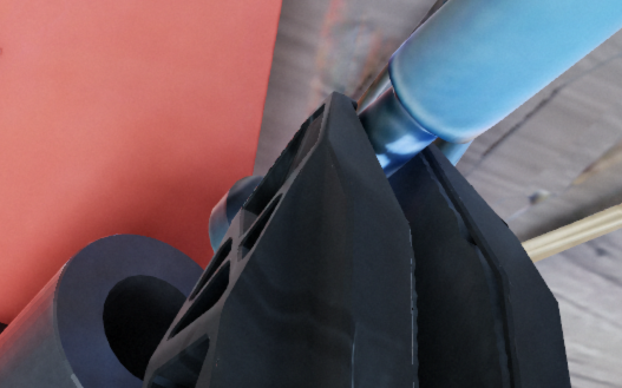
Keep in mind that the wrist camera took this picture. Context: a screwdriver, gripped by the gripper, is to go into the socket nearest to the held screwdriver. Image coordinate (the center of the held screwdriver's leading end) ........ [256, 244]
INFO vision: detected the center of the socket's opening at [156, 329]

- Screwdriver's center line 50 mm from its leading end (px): [507, 37]
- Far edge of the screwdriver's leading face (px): [284, 220]
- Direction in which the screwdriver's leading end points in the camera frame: [-0.53, 0.58, 0.62]
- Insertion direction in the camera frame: [-0.56, 0.61, 0.56]
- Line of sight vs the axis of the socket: 42 degrees

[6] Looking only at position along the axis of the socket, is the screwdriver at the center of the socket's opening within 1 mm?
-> No
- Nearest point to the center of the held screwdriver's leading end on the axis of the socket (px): [221, 272]
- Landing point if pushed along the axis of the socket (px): [192, 299]

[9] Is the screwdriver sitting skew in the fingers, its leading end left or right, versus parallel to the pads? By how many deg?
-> Left, 2 degrees

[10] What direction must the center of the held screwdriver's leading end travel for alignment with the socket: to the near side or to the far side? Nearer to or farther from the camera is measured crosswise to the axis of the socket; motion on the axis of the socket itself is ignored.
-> Near side

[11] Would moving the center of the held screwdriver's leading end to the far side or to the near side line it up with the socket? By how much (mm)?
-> Near side, 10.0 mm

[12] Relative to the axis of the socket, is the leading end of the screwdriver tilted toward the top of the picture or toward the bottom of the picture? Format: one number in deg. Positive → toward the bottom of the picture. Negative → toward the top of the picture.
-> -1

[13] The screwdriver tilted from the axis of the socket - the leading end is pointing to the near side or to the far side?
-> Far side

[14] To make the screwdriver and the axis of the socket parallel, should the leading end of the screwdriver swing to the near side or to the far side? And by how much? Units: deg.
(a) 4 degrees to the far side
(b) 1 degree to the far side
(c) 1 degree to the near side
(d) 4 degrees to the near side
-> d
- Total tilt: 4 degrees
